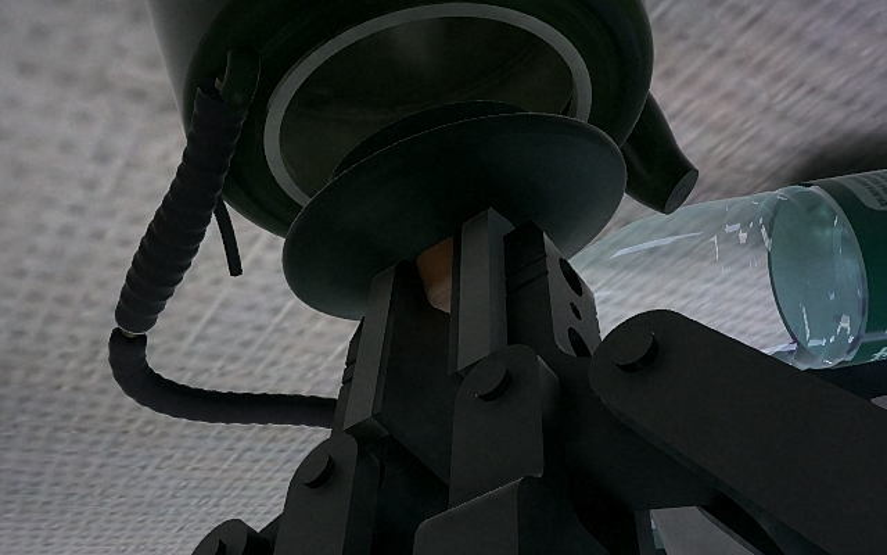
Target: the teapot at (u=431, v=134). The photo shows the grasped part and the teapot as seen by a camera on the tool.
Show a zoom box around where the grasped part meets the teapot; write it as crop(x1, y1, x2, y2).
crop(230, 0, 710, 480)
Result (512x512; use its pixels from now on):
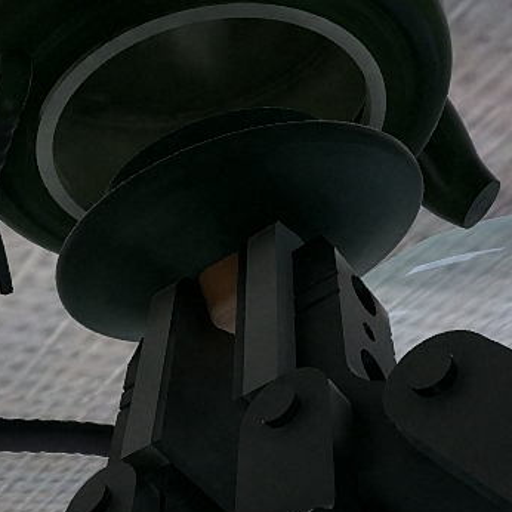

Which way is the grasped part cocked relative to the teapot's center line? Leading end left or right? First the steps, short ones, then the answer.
Leading end at [222, 188]
10 mm back along its center line: [240, 238]
If it were straight, that would be at [234, 236]
The difference has a component of 5.2 px right
At about 6.13 px/mm, that's 5.2 / 6.13 = 0.8 mm
Its tail end leans asin(0.8 / 10) = 5° that way, so its leading end points left
So: left

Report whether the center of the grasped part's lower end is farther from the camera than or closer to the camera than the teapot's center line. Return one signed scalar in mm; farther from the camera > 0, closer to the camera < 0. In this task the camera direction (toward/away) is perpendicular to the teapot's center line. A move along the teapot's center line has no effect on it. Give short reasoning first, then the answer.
Leading end at [222, 188], teapot at [214, 143]
Gap along the axis ≈ 6.3 mm
Pushed straight in, it lands at [216, 159]
Its miss has a component of 15.7 px farther from the camera
Scale that way ≈ 3.79 px/mm
Offset = 15.7 / 3.79 = 4.1 mm
So: 4.1

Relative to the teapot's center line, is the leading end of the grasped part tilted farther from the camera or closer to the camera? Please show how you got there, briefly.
If it were straight, the grasped part would be seen about 53° from end-on
It's seen about 59° from end-on
Its tail end leans 59 - 53 = 6° farther from the camera, so its leading end points closer to the camera
So: closer

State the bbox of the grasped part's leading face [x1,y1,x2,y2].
[100, 105, 341, 255]

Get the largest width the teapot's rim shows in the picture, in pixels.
324

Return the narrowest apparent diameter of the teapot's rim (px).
212

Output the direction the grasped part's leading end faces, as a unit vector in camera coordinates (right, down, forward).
[-0.28, -0.86, 0.42]

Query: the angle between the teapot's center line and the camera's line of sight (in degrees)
50
